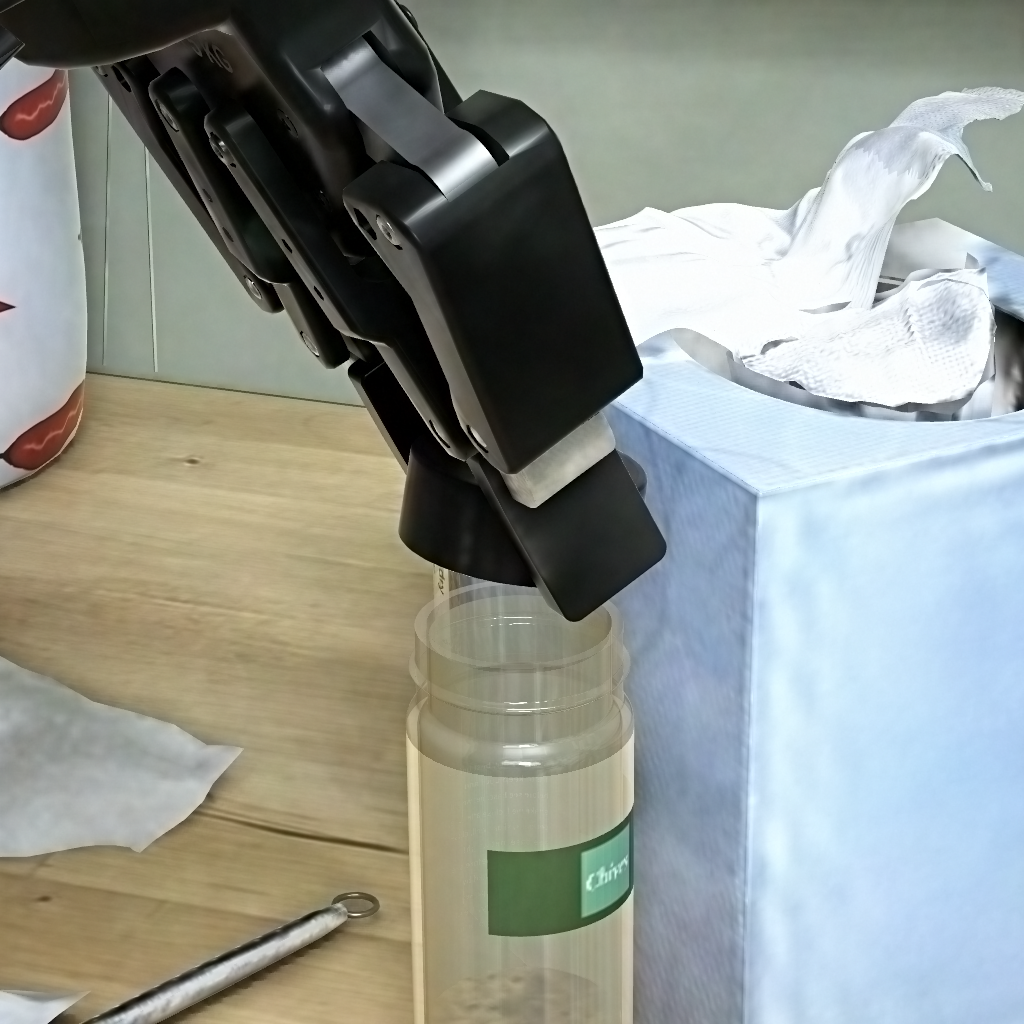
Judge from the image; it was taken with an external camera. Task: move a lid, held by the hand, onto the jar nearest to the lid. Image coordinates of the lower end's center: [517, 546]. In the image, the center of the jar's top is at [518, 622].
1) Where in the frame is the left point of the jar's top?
[413, 624]
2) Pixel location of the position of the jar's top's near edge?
[519, 668]
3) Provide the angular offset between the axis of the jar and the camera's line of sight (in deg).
65 deg
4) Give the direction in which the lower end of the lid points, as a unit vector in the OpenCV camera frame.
[-0.13, 0.94, 0.31]
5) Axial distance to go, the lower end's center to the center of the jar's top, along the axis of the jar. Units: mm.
14.5 mm
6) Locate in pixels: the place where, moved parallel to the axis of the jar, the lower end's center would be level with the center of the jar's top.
[518, 622]
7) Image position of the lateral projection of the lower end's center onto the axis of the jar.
[517, 546]
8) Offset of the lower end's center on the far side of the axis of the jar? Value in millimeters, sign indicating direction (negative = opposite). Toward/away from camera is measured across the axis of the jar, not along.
0.0
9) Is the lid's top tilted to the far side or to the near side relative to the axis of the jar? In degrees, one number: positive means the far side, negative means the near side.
5
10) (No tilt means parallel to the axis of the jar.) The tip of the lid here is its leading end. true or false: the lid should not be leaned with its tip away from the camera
false
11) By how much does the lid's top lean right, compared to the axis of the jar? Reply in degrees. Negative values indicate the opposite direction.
8
